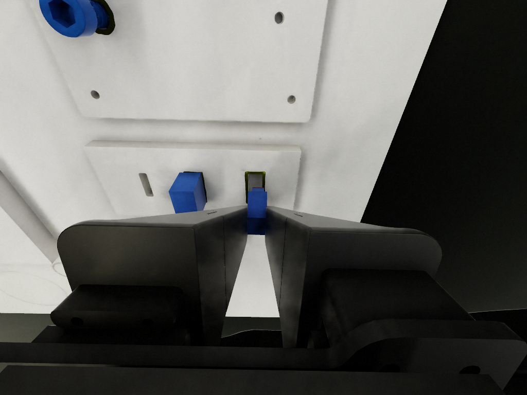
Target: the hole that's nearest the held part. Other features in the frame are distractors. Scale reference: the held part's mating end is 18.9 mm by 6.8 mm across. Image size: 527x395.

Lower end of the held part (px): (257, 201)
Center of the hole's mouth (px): (255, 188)
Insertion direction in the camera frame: [0.01, -0.62, 0.79]
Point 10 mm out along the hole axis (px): (254, 199)
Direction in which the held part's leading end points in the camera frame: [0.00, -0.43, 0.90]
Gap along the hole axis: 7.4 mm
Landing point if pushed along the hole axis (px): (257, 194)
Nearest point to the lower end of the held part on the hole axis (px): (254, 196)
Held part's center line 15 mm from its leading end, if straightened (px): (256, 219)
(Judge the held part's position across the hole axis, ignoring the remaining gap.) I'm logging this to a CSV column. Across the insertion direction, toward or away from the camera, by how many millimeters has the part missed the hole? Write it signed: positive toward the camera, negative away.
-4.1
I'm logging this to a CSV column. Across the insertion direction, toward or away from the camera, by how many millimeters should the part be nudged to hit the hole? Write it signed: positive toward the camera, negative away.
4.1
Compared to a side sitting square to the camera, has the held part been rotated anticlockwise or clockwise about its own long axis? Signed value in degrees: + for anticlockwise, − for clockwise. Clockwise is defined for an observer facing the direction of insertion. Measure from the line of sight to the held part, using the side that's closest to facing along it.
1
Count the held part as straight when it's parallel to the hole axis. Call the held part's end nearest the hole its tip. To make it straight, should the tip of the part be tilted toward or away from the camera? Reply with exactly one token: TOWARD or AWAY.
TOWARD
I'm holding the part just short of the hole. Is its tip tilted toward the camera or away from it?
Away from the camera.
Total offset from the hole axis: 4.5 mm
